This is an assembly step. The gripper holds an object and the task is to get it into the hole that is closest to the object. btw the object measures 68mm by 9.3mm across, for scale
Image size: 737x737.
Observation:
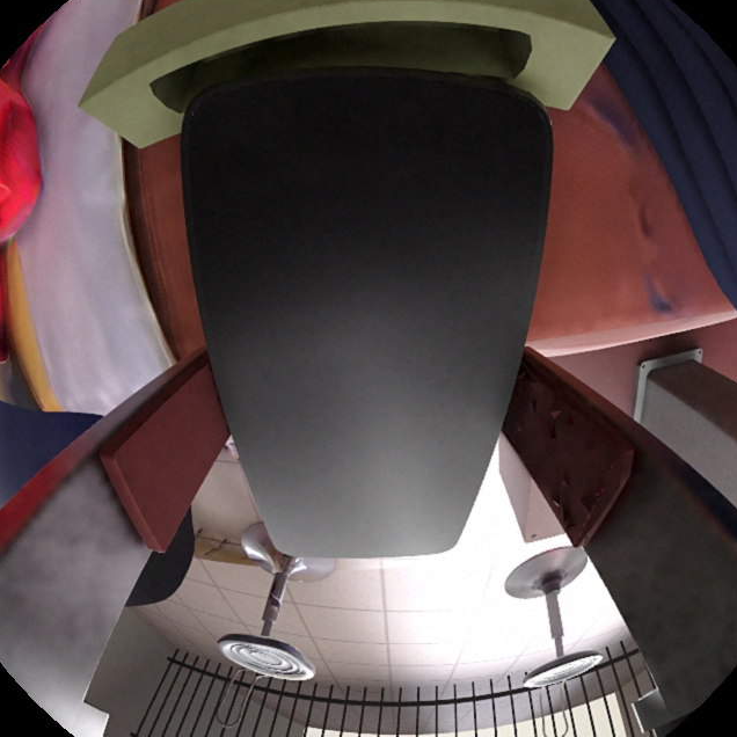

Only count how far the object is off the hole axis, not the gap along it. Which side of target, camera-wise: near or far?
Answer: Far.
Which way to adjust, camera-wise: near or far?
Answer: Near.
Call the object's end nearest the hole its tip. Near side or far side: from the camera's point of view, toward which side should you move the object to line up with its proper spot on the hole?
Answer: Near side
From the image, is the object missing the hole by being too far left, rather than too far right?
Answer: No
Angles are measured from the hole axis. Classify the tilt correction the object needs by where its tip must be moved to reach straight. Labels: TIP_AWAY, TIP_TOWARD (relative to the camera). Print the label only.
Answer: TIP_AWAY
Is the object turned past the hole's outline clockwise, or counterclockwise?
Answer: clockwise
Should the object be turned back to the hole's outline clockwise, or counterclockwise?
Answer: counterclockwise
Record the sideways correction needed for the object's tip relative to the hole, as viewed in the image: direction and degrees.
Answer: Right, 2°
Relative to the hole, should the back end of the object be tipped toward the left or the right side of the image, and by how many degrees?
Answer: Toward the left side, 2 degrees
